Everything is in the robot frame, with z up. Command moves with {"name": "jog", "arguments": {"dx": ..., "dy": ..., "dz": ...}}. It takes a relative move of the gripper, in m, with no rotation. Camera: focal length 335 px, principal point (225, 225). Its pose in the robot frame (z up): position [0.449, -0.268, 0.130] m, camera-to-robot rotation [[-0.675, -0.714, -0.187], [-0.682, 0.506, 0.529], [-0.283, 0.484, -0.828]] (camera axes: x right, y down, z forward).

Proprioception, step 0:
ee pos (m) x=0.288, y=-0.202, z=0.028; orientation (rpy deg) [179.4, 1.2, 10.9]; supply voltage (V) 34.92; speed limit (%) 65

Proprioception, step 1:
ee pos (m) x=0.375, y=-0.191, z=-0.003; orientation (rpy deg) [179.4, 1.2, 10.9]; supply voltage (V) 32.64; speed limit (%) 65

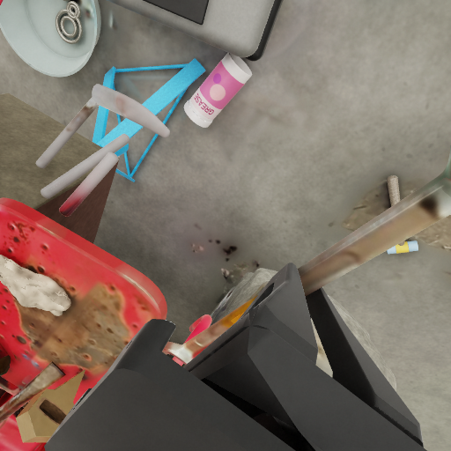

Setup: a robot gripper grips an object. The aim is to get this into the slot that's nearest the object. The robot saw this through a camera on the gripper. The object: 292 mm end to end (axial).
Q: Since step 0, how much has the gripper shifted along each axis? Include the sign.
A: x=0.087, y=0.011, z=-0.031

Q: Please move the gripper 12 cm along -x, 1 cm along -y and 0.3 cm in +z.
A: {"name": "jog", "arguments": {"dx": -0.120, "dy": -0.010, "dz": 0.003}}
